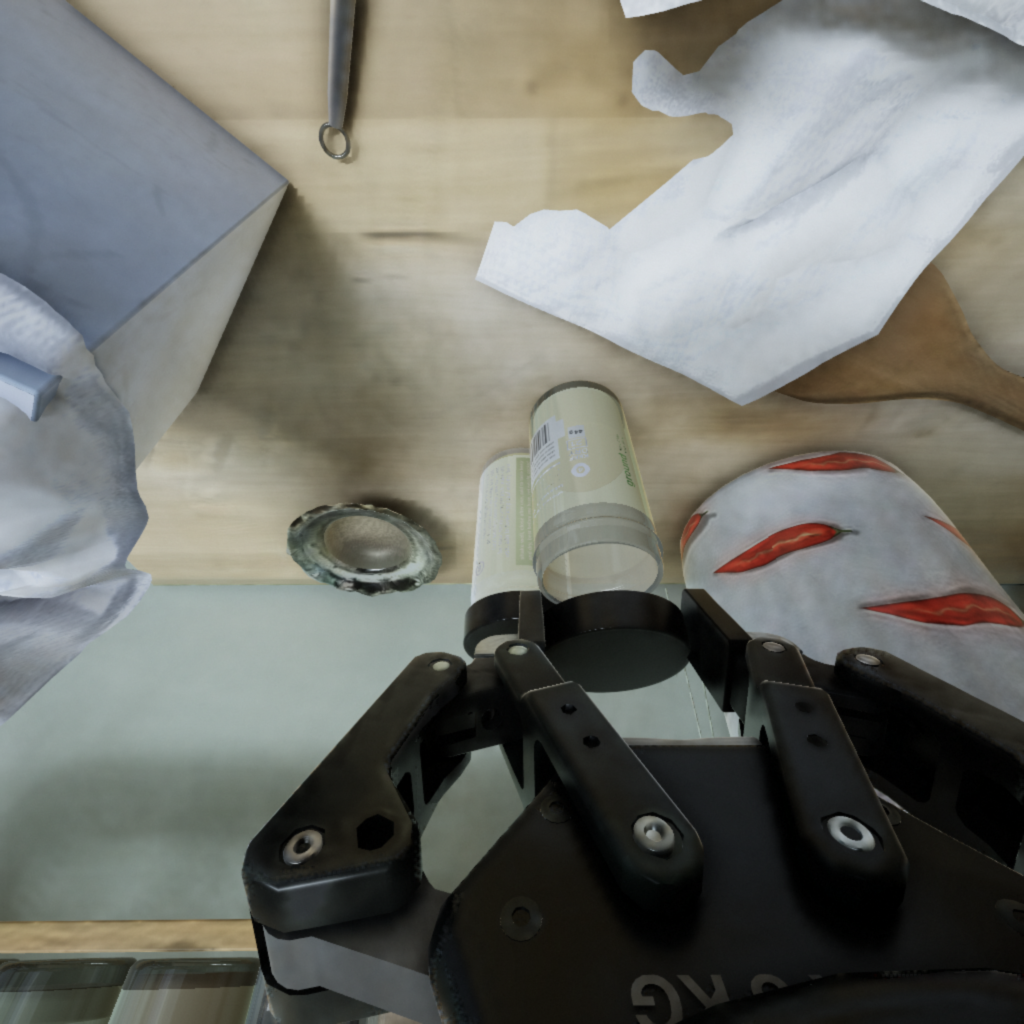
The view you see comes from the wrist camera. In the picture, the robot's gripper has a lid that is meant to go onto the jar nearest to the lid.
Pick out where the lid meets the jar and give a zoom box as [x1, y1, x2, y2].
[480, 470, 710, 700]
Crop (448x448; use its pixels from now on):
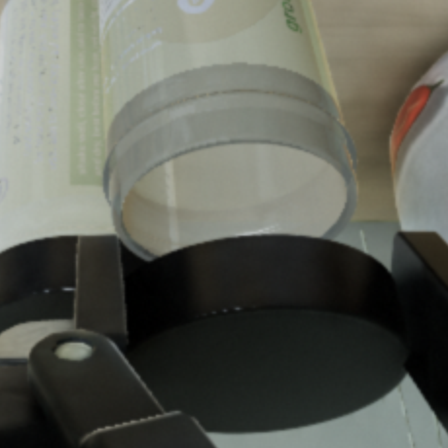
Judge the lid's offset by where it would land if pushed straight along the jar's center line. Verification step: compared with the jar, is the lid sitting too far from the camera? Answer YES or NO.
YES
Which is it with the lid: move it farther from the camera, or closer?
Move it closer to the camera, 4 mm.
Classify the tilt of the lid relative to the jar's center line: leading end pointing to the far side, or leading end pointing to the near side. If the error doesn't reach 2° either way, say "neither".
neither
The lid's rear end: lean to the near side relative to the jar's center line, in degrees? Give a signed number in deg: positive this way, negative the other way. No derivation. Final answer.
-1
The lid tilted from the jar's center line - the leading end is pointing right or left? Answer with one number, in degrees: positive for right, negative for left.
0
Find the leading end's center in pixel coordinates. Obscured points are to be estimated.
[247, 310]
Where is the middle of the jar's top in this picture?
[233, 214]
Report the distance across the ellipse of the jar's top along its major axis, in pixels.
251 px
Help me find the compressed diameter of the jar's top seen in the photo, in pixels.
138 px
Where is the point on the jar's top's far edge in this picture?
[242, 275]
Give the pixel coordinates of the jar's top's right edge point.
[360, 198]
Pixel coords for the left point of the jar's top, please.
[111, 228]
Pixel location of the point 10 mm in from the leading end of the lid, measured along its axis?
[255, 363]
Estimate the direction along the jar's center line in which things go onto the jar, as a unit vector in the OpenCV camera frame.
[0.00, -0.74, 0.67]
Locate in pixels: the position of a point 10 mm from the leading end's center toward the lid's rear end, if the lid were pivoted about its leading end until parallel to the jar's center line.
[255, 362]
